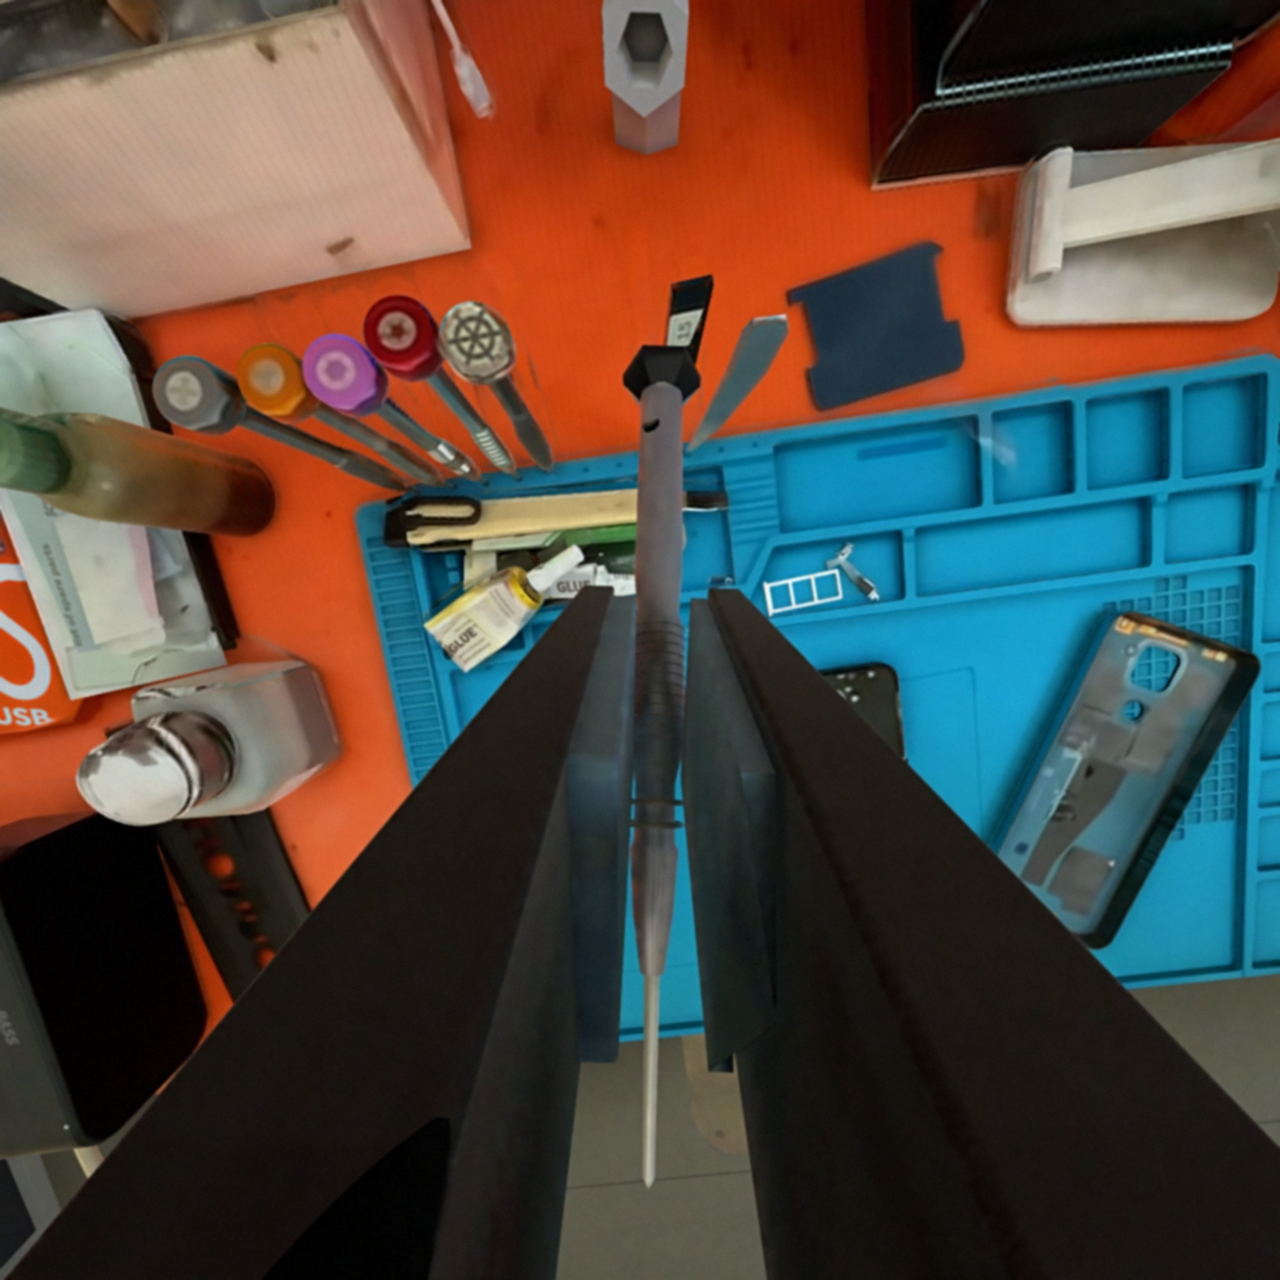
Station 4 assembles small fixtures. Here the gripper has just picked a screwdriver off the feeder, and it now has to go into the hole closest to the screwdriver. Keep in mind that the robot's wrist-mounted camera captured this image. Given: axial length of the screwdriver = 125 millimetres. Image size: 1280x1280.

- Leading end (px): [661, 371]
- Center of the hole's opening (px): [644, 52]
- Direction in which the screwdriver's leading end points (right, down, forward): [0.03, -0.95, 0.32]
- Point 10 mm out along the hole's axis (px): [643, 66]
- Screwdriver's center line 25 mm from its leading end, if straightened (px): [660, 469]
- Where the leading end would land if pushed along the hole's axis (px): [666, 52]
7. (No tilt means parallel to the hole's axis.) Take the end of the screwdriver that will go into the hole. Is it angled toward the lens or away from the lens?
Toward the lens
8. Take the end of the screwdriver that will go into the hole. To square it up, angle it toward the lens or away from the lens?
Away from the lens
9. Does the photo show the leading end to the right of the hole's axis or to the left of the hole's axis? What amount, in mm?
6.9 mm right
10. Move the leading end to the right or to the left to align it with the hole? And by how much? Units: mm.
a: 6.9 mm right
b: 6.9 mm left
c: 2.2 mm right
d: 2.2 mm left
b
